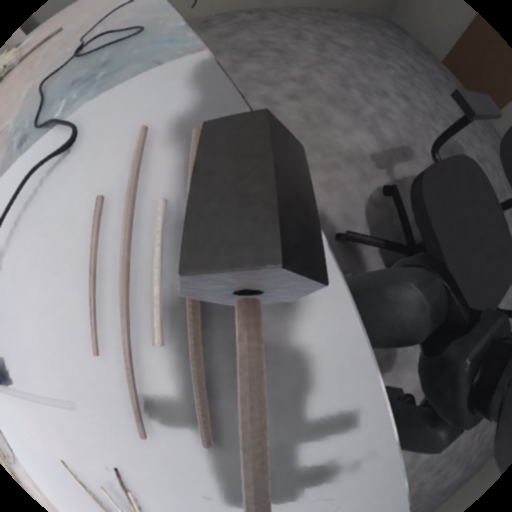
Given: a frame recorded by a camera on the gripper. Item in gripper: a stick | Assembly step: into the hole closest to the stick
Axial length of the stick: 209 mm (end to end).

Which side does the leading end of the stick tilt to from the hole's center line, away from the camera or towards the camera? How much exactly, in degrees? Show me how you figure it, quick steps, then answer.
Leading end at x=247, y=301
50 mm back along its center line: x=255, y=480
If it were straight, that would be at x=252, y=470
The difference has a component of 11.1 px towards the camera
At about 1.78 px/mm, that's 11.1 / 1.78 = 6.2 mm
Its rear end leans asin(6.2 / 50) = 7° that way, so its leading end points away from the camera
So: 7° away
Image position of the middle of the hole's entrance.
x=248, y=292
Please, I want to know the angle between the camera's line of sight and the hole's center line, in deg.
77
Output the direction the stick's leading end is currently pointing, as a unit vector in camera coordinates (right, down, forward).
[-0.04, -0.87, 0.49]
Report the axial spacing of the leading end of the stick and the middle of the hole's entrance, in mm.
2.2
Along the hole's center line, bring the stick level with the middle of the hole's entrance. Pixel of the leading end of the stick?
x=247, y=293
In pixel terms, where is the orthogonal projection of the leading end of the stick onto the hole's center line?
x=248, y=300
